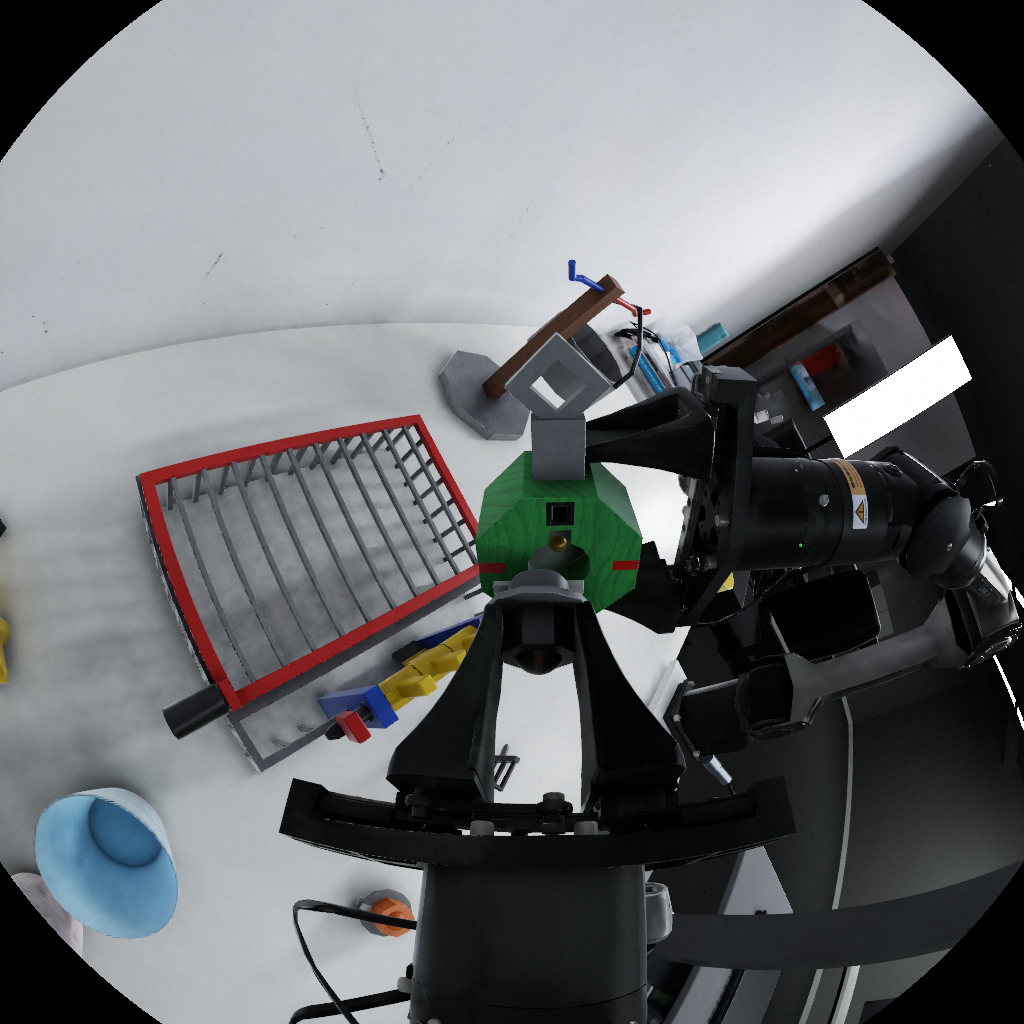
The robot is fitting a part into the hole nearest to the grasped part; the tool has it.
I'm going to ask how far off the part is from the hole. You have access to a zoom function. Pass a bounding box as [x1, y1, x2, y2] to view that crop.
[430, 480, 690, 740]
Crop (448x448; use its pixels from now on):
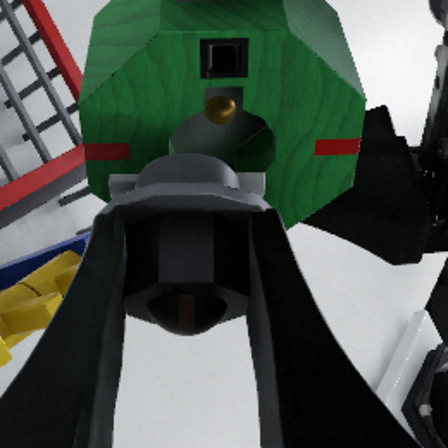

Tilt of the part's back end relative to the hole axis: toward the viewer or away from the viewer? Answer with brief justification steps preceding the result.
If it were straight, the part would be seen about 44° from end-on
It's seen about 59° from end-on
Its back end leans 59 - 44 = 15° away from the viewer, so its leading end points toward the viewer
=> away

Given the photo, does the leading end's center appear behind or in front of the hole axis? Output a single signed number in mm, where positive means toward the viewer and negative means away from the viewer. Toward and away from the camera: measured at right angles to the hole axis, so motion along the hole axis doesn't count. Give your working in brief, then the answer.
Leading end at (187, 177), hole at (223, 149)
Gap along the axis ≈ 7.0 mm
Pushed straight in, it lands at (186, 157)
Its miss has a component of 6.3 px away from the viewer
Scale that way ≈ 3.15 px/mm
Offset = 6.3 / 3.15 = 2.0 mm
=> -2.0

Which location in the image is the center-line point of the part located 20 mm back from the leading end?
(187, 255)

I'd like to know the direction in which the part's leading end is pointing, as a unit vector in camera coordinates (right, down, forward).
[0.03, -0.76, 0.65]

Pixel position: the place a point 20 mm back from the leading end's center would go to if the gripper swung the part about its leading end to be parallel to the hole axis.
(187, 242)

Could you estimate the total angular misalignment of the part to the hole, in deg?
15 degrees
